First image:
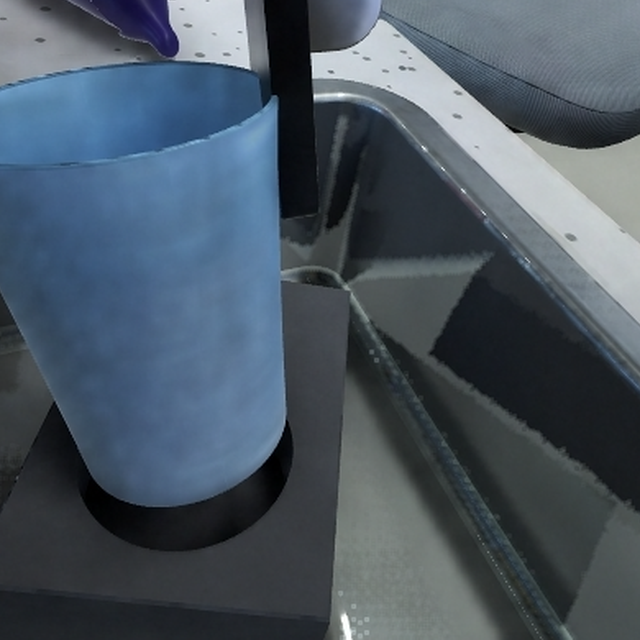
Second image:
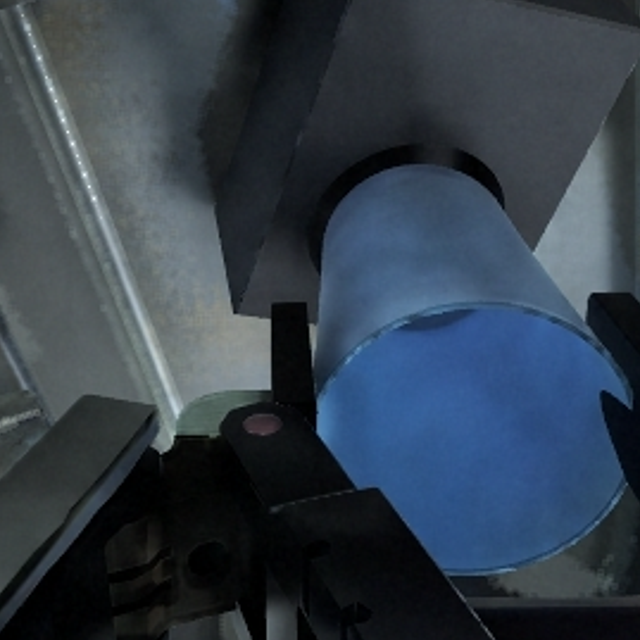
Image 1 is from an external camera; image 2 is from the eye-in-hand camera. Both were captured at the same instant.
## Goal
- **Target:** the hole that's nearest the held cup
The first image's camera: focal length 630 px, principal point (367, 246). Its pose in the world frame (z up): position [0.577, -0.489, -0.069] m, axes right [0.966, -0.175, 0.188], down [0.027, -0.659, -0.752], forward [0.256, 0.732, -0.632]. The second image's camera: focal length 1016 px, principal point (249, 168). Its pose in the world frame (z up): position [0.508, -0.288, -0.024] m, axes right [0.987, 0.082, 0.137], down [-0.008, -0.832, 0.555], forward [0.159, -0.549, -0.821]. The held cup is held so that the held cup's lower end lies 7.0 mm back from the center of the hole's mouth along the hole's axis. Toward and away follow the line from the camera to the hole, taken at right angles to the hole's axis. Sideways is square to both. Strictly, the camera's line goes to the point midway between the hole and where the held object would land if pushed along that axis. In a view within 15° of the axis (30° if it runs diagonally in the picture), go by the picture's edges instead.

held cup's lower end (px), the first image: (189, 427)
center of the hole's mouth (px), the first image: (189, 446)
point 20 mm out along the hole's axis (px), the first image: (190, 387)
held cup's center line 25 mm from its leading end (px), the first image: (166, 327)
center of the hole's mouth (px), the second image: (406, 228)
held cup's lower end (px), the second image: (415, 248)
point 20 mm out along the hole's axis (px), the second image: (433, 289)
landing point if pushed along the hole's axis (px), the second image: (406, 228)
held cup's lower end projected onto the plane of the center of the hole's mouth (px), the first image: (189, 446)
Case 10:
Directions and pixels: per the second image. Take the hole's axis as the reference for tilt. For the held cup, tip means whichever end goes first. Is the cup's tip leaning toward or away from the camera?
It's leaning away from the camera.
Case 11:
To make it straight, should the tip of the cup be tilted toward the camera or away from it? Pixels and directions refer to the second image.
The tip should be tilted 15° toward the camera.
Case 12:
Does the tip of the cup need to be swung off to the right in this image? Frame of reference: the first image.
No.
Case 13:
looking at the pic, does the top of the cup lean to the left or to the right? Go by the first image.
left
